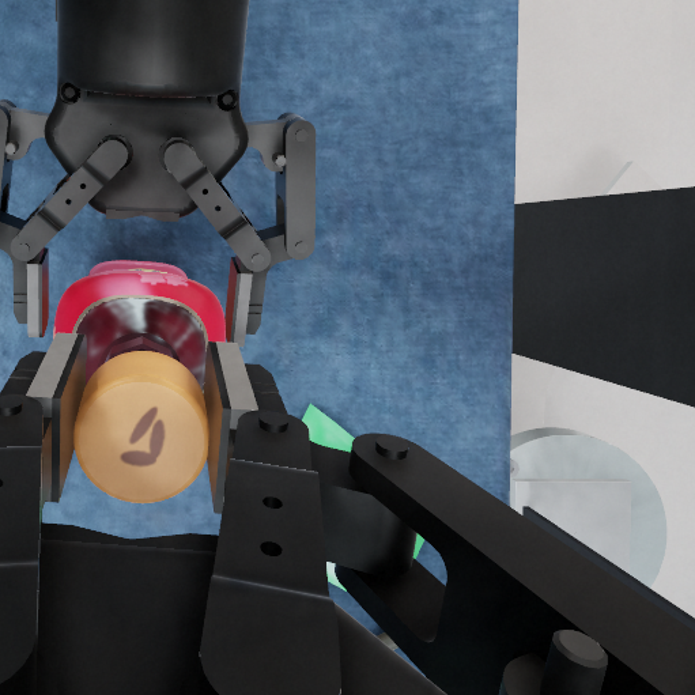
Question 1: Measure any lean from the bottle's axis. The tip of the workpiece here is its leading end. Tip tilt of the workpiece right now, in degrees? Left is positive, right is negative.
-2.0°

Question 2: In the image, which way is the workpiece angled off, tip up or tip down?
Tip up

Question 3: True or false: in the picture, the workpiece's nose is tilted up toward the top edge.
True

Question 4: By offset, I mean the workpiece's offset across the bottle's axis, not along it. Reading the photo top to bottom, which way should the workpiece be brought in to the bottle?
Toward the bottom

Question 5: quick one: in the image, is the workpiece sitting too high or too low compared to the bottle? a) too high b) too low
a

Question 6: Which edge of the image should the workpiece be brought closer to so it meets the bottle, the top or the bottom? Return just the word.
bottom
